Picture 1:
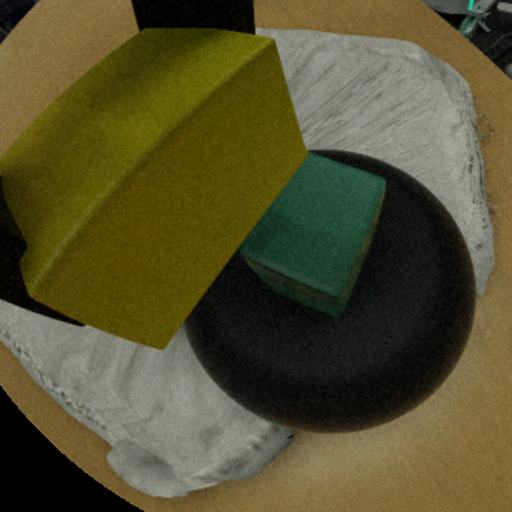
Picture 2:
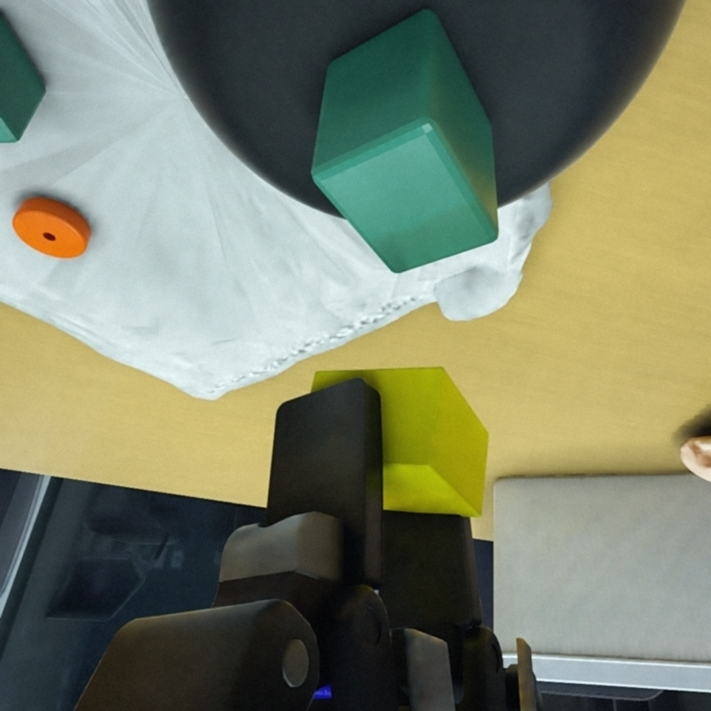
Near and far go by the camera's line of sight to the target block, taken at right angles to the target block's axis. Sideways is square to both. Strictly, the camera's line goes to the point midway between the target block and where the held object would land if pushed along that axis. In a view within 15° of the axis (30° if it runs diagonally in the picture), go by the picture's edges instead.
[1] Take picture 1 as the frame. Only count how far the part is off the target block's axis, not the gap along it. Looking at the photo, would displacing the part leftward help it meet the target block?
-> No
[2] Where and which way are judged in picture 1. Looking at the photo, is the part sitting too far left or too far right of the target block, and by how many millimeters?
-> Too far left, 25.1 mm
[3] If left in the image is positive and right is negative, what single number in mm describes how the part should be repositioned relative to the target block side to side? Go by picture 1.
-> -25.1 mm
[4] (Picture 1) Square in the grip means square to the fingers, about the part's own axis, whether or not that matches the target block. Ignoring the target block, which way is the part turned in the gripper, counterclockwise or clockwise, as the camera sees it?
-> It's turned clockwise in the gripper.
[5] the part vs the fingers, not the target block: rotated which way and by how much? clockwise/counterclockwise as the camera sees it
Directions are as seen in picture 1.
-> clockwise, 8°
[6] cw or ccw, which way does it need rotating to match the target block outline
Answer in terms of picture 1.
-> ccw
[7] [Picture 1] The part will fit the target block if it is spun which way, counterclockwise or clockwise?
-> counterclockwise
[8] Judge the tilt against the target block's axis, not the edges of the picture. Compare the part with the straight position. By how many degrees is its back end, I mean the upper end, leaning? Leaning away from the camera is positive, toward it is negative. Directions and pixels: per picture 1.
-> +6°
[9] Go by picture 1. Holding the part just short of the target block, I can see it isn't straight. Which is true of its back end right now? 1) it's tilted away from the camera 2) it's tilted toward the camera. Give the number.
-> 1
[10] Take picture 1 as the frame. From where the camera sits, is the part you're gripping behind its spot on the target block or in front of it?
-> In front
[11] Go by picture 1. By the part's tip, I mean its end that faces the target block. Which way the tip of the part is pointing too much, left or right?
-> It points too much to the right.
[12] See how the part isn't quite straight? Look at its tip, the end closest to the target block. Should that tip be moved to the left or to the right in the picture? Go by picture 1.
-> Left
